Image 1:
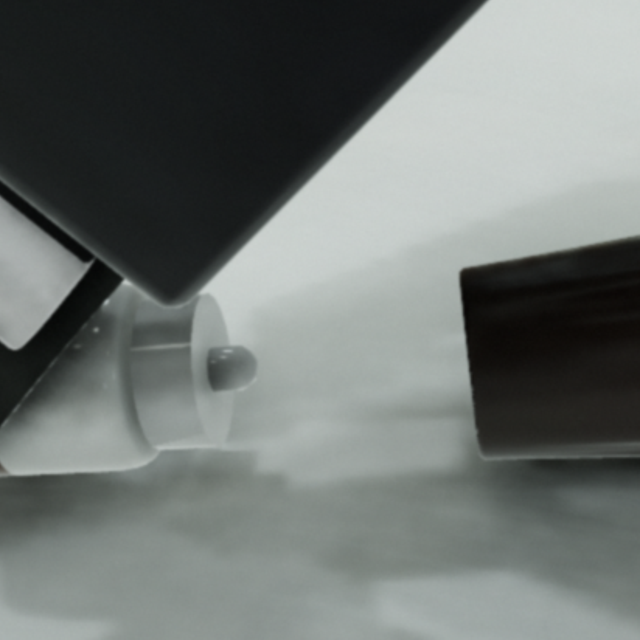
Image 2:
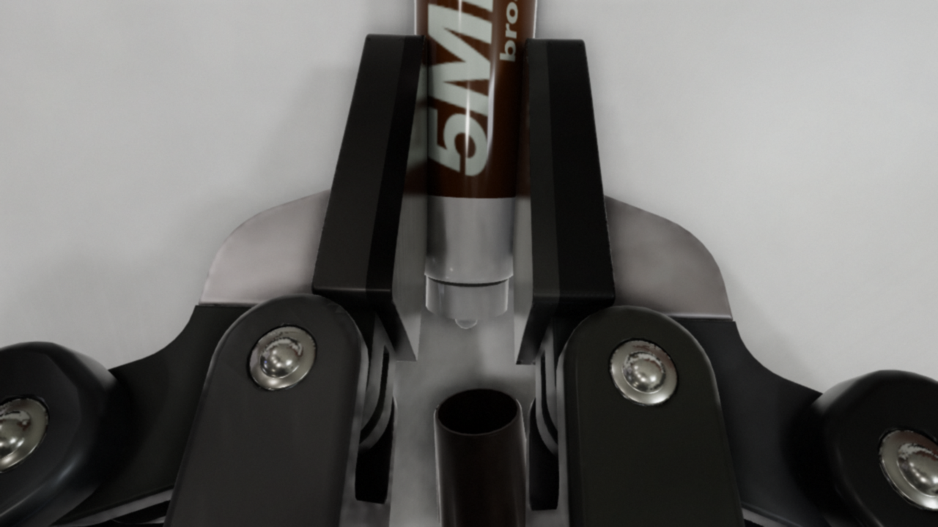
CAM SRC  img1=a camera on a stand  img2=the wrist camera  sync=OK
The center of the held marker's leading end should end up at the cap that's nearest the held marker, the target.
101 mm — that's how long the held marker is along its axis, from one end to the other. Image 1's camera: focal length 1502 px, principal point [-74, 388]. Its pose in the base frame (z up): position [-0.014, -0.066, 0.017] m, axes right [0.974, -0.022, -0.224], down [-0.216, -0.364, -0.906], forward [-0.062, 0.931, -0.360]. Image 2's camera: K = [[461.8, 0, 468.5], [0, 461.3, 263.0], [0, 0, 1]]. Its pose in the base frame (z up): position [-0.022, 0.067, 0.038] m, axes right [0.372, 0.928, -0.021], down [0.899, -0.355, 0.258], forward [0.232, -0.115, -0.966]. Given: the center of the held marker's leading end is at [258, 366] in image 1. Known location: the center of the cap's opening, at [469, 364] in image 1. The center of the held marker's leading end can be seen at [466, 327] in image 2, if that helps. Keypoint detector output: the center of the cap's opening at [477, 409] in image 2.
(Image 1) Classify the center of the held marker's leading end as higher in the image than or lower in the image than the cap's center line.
higher
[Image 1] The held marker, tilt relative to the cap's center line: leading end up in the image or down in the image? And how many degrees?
down, 2°
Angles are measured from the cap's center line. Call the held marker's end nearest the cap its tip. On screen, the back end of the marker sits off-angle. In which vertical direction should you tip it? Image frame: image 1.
Down
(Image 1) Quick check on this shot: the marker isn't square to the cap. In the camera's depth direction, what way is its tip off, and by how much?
Toward the camera, 6°
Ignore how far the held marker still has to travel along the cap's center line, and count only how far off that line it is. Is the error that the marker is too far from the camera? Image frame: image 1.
No
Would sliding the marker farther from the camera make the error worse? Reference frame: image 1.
No
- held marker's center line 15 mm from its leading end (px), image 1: [92, 378]
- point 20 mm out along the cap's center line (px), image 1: [226, 389]
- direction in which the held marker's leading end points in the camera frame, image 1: [0.90, -0.07, -0.43]
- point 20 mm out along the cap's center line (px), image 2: [467, 305]
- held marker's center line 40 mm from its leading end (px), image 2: [473, 72]
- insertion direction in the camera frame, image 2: [0.09, 0.96, 0.25]
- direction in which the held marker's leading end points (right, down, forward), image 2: [-0.03, 0.97, 0.24]
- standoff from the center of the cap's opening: 16.9 mm
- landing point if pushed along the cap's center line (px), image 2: [474, 416]
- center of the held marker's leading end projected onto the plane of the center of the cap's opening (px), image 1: [467, 343]
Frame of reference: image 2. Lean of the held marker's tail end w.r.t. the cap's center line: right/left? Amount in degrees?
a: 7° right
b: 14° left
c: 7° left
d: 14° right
a
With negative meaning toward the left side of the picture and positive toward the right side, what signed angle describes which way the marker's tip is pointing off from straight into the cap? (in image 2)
-7°
